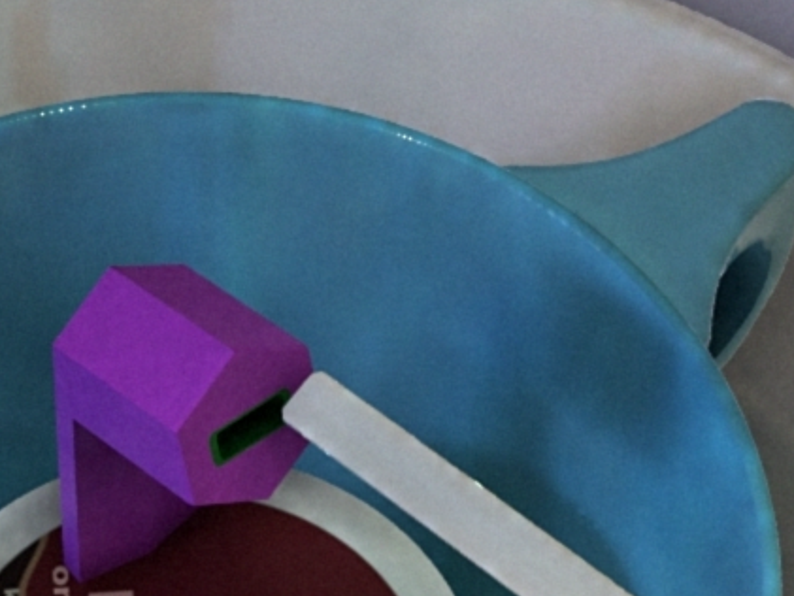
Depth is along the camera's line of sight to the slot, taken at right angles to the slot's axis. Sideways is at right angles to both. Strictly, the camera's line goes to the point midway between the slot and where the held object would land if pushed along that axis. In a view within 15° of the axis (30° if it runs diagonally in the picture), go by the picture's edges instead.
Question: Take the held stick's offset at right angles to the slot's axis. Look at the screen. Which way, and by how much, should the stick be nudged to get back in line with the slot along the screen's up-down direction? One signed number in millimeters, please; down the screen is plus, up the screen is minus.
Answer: +4.2 mm
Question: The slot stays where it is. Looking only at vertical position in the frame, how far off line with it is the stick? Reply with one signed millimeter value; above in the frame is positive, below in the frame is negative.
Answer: +4.2 mm
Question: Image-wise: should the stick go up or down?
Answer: Down
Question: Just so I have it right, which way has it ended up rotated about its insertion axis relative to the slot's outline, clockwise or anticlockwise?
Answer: Anticlockwise
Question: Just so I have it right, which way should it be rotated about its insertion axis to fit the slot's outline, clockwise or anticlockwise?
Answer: Clockwise
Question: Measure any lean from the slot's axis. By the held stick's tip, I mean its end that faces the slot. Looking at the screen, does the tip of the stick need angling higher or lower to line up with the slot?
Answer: Lower
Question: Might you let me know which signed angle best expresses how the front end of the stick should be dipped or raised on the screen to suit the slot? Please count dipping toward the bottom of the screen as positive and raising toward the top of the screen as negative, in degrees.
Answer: +2°
